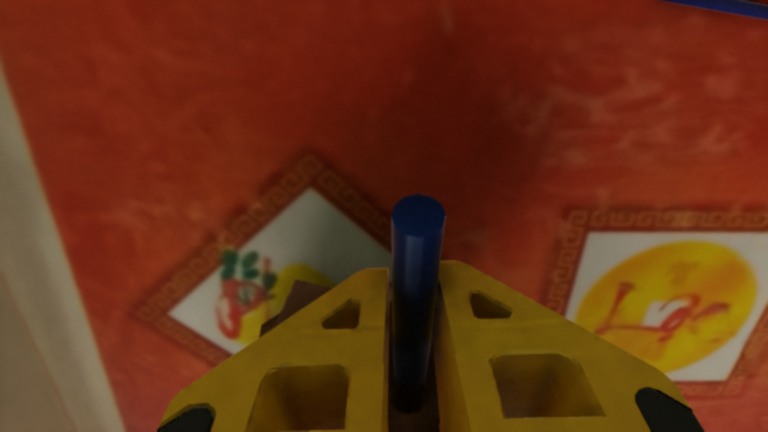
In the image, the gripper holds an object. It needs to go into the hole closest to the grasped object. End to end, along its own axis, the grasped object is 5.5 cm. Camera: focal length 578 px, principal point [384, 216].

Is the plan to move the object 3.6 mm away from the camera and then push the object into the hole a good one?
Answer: Not yet. That move goes the wrong way. Tilt the object's tail end 2.5 degrees right and 6.6 degrees away from the camera, pivoting on its leading end. Shift the object 3.6 mm towards the camera. Then guide it straight in.
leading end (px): [410, 374]
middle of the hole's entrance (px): [408, 395]
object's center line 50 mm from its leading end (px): [417, 234]
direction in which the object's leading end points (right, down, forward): [0.02, 0.59, 0.80]
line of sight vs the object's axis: 21.2 degrees
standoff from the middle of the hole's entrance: 2.2 mm
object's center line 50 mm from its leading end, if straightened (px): [439, 205]
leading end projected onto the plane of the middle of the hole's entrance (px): [409, 379]
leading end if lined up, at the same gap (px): [409, 390]
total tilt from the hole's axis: 7.1 degrees
